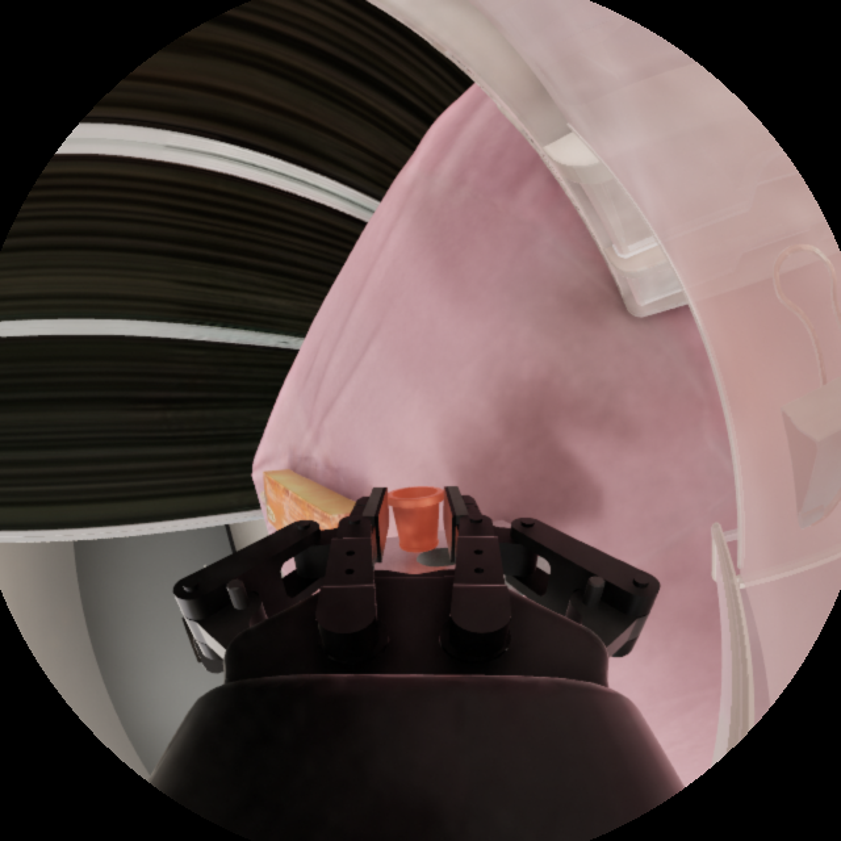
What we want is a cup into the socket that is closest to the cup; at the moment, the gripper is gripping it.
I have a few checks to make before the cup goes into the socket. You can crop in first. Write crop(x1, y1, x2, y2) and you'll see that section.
crop(340, 460, 500, 620)
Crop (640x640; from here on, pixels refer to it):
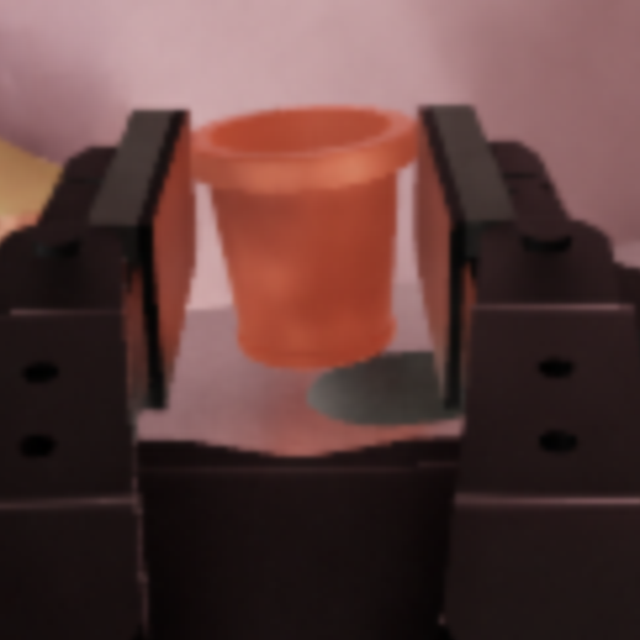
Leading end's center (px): (317, 339)
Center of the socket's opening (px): (409, 386)
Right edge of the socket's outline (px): (512, 374)
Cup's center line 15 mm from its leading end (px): (308, 235)
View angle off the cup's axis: 67°
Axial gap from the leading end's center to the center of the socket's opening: 0.6 cm
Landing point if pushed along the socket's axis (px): (321, 382)
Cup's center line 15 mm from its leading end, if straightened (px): (306, 234)
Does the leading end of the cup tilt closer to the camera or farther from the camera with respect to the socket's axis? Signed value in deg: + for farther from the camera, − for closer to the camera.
3
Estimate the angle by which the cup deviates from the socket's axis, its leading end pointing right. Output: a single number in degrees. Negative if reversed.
-1
